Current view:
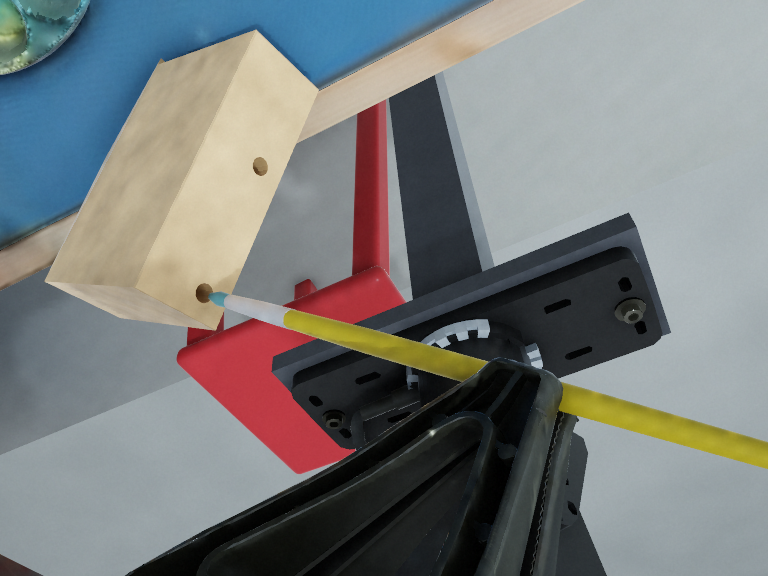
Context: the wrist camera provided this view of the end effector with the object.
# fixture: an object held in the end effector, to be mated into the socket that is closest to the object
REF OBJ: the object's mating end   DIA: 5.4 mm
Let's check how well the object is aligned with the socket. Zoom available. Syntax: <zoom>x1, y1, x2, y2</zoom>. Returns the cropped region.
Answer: <zoom>180, 260, 280, 360</zoom>
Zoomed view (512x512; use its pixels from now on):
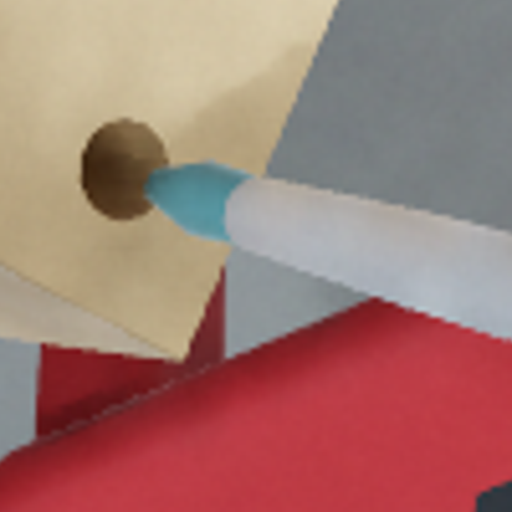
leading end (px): [158, 185]
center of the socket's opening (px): [124, 169]
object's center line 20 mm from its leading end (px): [329, 234]
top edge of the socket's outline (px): [128, 117]
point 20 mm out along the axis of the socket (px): [324, 183]
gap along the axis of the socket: 2 mm
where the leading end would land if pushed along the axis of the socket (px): [143, 184]

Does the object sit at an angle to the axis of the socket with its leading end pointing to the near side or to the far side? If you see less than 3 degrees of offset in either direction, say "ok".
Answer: far side

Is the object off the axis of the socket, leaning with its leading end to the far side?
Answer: yes

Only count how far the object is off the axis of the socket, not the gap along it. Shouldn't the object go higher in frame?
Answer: Yes

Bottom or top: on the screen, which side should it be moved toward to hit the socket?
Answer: top

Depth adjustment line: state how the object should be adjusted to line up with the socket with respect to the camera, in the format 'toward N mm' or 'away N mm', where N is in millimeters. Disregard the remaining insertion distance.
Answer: toward 1 mm

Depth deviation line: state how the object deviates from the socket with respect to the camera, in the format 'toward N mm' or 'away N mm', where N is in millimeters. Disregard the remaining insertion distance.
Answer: away 1 mm
